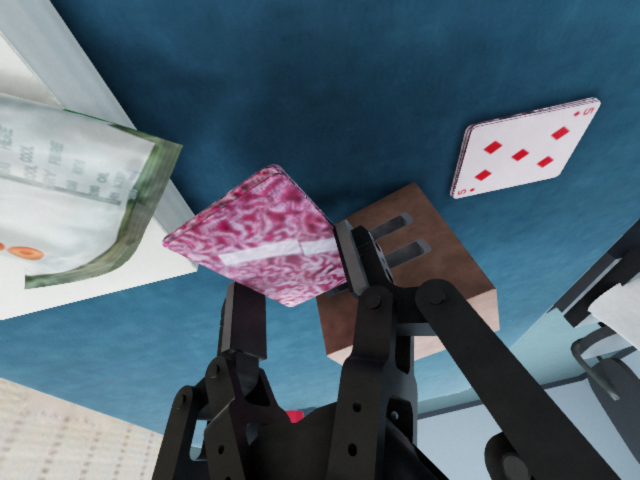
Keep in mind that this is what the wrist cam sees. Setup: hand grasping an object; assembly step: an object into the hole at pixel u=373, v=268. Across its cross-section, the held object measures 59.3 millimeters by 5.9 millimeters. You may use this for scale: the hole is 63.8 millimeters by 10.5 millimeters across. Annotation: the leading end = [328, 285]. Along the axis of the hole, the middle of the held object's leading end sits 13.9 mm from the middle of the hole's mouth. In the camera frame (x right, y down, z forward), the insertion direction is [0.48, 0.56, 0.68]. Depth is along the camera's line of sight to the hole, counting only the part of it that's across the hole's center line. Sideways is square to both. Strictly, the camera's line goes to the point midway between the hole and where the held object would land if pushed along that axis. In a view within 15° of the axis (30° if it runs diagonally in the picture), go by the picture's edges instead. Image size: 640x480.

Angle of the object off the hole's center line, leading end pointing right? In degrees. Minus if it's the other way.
5.1

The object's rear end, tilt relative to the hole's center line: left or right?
left

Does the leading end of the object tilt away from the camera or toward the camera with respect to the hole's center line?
away

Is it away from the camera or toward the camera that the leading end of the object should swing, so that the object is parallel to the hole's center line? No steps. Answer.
toward
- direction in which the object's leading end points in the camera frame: [0.51, 0.46, 0.73]
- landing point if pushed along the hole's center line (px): [338, 295]
